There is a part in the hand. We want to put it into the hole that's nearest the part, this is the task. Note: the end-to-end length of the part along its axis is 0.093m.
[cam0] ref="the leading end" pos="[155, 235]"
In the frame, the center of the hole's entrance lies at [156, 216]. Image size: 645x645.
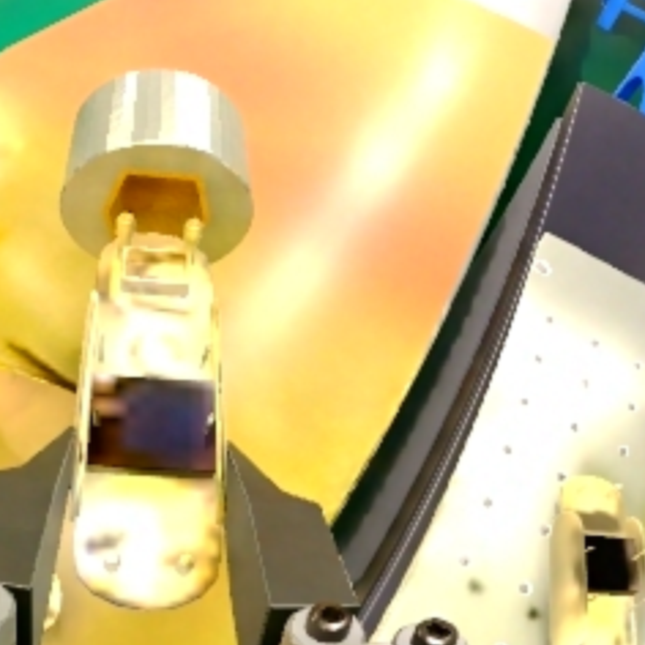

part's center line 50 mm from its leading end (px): [149, 412]
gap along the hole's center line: 28 mm
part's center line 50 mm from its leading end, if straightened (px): [151, 409]
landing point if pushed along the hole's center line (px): [158, 163]
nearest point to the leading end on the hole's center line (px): [154, 286]
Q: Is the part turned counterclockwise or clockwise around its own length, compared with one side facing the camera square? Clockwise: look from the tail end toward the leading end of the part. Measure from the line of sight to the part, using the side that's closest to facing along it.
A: clockwise
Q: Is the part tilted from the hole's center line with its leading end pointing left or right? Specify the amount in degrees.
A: 0°
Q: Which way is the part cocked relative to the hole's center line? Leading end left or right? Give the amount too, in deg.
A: 0°
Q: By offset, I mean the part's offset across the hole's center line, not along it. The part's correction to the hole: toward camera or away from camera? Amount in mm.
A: Away from camera, 22 mm.
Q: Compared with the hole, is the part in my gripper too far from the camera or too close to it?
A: It's too close to the camera.
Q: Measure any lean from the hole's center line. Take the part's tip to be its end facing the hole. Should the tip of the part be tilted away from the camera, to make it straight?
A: Yes
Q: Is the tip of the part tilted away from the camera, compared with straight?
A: No
